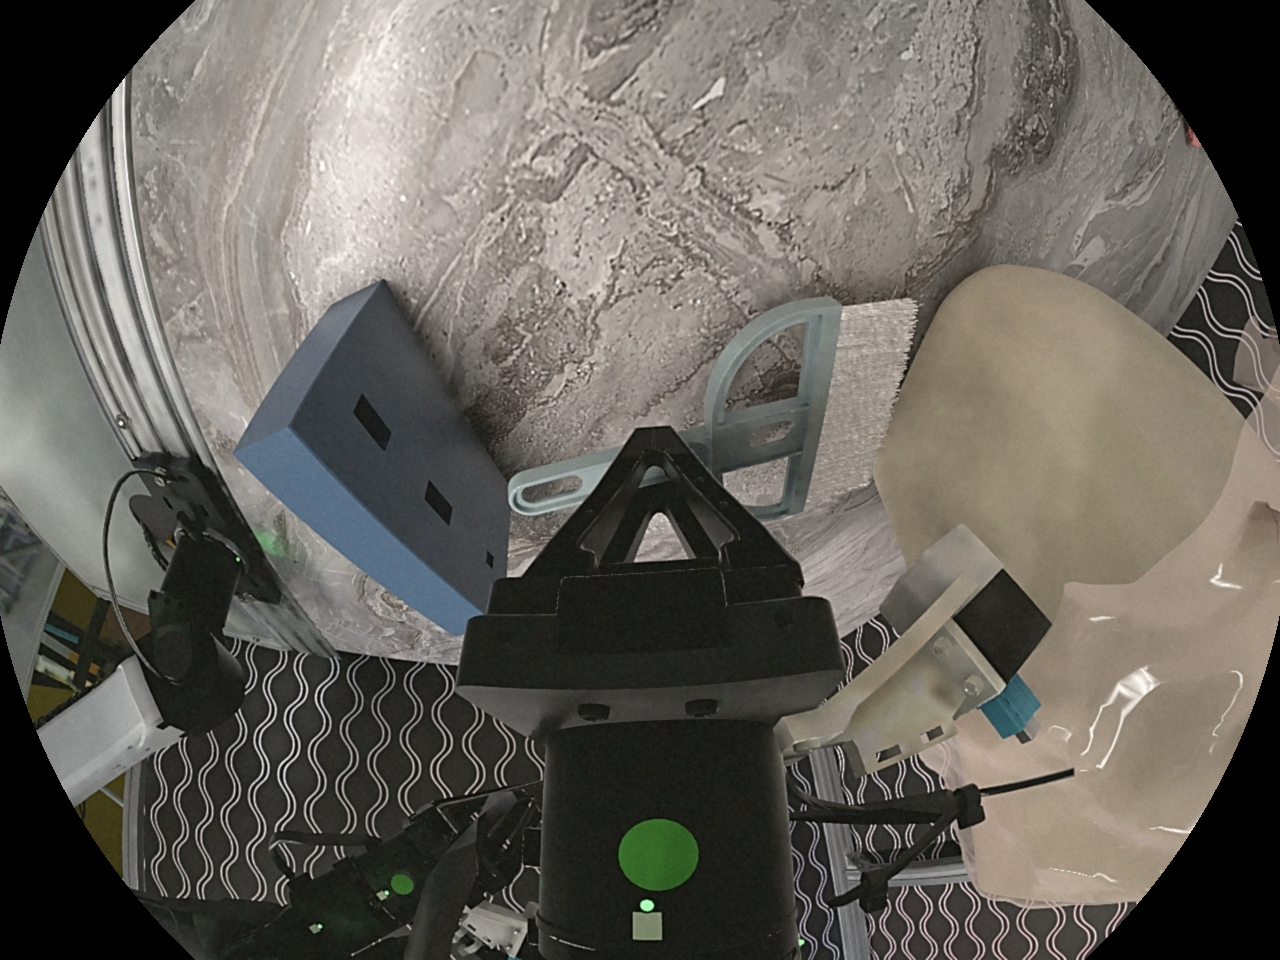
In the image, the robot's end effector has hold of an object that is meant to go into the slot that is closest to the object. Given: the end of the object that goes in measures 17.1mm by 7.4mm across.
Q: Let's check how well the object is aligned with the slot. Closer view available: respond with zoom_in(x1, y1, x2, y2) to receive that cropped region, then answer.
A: zoom_in(380, 430, 640, 690)
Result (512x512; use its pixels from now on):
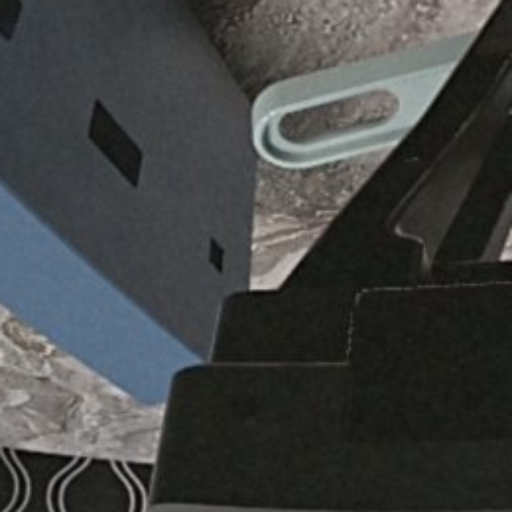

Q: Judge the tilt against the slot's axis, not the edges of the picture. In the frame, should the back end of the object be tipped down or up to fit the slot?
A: down

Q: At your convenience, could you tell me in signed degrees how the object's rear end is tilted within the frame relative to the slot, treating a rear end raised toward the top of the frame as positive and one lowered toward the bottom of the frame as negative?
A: +2°

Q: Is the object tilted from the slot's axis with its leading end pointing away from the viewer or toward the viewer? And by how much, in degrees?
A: 8° toward

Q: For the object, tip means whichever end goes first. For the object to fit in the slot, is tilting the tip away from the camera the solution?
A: Yes

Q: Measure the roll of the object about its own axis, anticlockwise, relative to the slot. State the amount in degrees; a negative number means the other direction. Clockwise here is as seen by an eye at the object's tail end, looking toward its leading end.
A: -4

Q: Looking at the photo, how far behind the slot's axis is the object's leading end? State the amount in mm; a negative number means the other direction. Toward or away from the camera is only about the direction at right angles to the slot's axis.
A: -3.6

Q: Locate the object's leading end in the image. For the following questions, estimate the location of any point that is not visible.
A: (255, 135)

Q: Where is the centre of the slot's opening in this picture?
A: (116, 144)

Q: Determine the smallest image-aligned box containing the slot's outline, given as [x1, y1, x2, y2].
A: [87, 96, 143, 190]

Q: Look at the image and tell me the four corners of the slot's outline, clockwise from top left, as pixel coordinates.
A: (96, 96), (143, 152), (136, 190), (87, 136)

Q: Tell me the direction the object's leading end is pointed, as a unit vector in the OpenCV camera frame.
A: [-0.97, 0.24, -0.06]

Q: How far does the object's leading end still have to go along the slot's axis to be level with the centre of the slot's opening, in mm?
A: 31.8 mm

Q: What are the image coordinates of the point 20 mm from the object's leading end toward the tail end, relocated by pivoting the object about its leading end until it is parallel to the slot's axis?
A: (355, 113)

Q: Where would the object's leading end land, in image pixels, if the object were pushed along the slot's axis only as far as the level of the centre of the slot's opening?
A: (112, 167)
